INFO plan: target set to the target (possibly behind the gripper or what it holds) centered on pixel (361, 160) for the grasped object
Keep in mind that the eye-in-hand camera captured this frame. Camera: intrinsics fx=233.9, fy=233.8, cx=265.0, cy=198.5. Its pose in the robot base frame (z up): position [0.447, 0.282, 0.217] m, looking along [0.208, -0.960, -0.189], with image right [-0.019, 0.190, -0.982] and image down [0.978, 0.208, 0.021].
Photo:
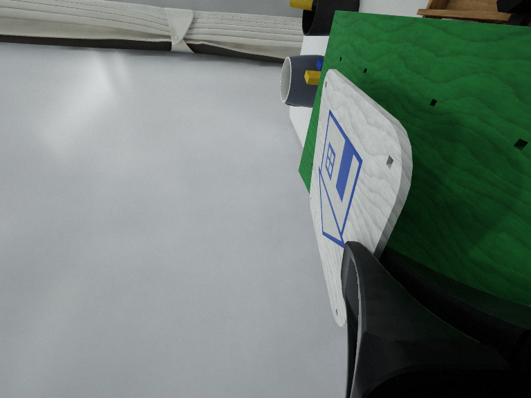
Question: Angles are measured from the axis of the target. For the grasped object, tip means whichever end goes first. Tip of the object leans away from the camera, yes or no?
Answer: No
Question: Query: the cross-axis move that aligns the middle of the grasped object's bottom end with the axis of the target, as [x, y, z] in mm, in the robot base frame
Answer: [-19.0, -17.0, 0.0]
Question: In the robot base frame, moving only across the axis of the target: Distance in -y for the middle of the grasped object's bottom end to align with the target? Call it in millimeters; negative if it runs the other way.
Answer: 17.0
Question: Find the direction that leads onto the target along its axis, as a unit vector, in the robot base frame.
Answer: [0.00, 0.00, -1.00]
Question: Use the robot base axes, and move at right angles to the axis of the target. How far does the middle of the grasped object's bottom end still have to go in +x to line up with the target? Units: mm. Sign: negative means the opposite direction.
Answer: -19.0
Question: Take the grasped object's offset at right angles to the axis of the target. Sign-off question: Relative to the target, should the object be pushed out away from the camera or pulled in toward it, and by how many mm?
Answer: Out away from the camera, 14.9 mm
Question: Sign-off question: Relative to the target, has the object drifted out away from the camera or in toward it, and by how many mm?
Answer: In toward the camera, 14.9 mm
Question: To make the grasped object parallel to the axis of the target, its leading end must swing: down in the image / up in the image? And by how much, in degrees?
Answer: 0°
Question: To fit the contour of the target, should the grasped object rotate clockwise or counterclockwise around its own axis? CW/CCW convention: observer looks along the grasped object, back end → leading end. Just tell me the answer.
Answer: Clockwise
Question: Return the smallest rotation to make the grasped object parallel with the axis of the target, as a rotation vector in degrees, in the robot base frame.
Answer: [-12, -2, 0]
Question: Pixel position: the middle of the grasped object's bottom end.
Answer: (336, 189)
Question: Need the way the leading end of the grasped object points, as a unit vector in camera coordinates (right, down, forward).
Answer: [1.00, -0.01, -0.02]
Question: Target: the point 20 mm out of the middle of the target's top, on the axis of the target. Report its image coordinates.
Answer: (336, 159)
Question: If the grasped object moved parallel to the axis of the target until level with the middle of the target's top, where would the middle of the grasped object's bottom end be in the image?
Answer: (372, 189)
